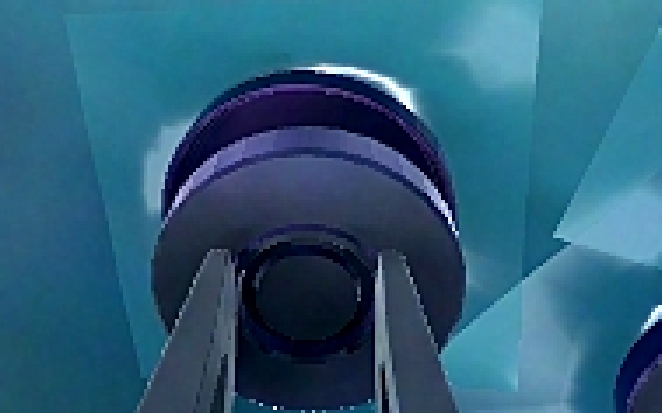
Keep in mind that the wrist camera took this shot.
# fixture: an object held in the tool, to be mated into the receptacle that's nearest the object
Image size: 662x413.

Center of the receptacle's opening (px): [305, 225]
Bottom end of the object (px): [308, 258]
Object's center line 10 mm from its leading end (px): [307, 288]
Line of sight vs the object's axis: 31.7°
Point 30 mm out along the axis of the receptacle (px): [286, 311]
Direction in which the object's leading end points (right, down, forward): [0.04, -0.45, 0.89]
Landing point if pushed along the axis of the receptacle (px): [316, 219]
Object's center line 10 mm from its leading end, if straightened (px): [302, 289]
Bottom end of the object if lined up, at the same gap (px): [296, 264]

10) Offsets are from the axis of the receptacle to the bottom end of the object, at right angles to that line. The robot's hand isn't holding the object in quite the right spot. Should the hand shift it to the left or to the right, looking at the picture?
It should shift it to the left.

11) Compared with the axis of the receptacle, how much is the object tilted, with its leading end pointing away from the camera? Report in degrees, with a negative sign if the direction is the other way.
1.4
